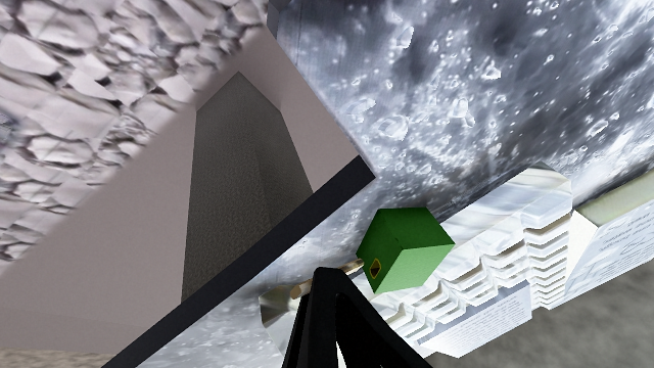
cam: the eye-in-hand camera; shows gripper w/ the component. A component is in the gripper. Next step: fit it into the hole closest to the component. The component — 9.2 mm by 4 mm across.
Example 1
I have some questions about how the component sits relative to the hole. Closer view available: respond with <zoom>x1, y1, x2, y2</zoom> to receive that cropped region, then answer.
<zoom>300, 200, 410, 310</zoom>
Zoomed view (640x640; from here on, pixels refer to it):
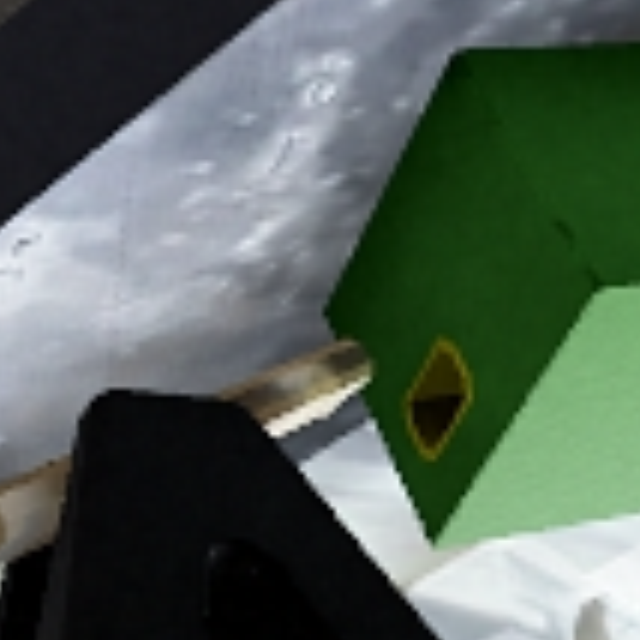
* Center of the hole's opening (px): (436, 400)
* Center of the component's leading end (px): (337, 375)
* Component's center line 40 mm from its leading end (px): (10, 520)
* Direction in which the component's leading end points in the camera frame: [0.70, -0.07, 0.71]

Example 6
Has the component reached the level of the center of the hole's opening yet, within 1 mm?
No

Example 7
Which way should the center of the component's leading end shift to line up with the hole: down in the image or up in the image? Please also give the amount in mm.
Down, 3.4 mm

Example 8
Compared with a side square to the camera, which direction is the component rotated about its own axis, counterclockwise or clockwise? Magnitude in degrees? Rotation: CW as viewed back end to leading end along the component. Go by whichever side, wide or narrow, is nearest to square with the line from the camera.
Can't tell exactly from this view: somewhere between 1.0° counterclockwise and 29.0° counterclockwise. A closer look or another angle would help.

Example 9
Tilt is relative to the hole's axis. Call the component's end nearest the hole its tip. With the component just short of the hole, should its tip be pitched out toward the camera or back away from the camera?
Out toward the camera

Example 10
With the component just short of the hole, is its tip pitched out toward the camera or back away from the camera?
Back away from the camera

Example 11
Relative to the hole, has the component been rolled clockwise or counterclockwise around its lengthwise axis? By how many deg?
Unclear from this view: probably between 20.0° clockwise and 7.0° counterclockwise. I'd look again from closer, or from another side.

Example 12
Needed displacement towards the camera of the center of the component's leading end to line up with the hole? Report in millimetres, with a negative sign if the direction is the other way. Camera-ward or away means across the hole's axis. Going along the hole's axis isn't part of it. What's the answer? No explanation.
-5.7

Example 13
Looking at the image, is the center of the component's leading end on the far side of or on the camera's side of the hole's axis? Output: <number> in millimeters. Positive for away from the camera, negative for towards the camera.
-5.7

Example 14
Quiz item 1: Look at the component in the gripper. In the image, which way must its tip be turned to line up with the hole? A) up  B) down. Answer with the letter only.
B

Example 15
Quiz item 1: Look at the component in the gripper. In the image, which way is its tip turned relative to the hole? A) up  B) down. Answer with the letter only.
A

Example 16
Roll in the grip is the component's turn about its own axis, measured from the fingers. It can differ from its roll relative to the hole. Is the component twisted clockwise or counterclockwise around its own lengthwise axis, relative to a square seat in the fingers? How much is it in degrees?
Hard to tell from this view: probably between 14.0° clockwise and 13.0° counterclockwise. I'd look again from closer, or from another side.
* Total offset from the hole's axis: 6.6 mm
